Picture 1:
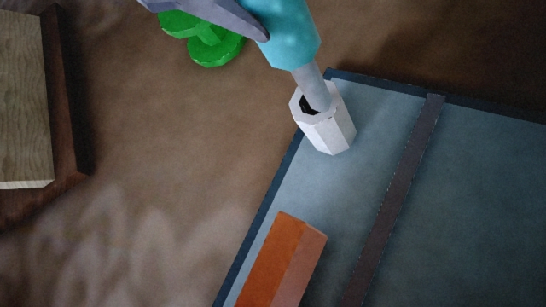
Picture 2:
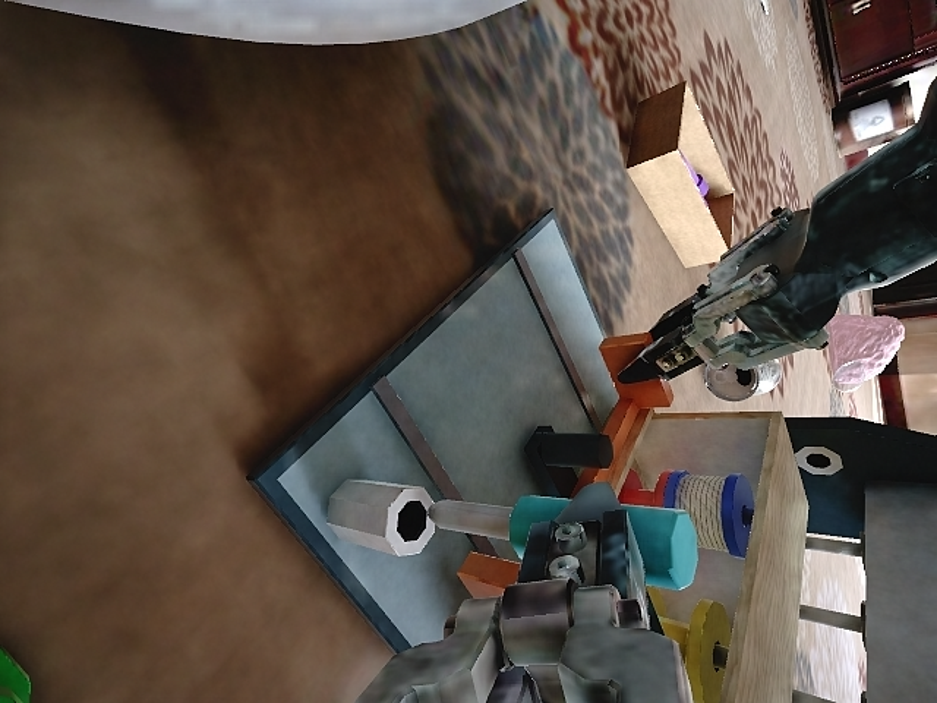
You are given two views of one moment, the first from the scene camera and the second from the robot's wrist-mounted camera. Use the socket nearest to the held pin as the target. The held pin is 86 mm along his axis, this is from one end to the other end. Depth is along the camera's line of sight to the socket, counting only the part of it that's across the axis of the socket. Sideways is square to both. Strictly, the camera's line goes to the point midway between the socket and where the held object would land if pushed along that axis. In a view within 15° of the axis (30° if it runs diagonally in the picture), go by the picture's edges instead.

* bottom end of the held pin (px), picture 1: (324, 107)
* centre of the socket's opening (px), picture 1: (314, 100)
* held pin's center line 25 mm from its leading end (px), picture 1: (307, 74)
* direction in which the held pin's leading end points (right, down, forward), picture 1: [0.36, 0.35, 0.86]
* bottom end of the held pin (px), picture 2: (432, 512)
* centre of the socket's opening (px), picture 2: (412, 520)
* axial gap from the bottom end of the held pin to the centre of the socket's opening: 3 mm
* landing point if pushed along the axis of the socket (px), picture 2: (427, 511)
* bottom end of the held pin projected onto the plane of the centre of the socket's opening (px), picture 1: (325, 110)
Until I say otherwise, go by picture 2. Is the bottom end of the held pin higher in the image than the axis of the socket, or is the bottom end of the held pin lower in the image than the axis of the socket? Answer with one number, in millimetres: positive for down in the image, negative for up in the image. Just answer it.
-4
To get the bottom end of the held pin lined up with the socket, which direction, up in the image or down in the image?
down
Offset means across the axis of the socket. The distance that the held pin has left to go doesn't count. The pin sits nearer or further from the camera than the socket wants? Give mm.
Further, 6 mm.
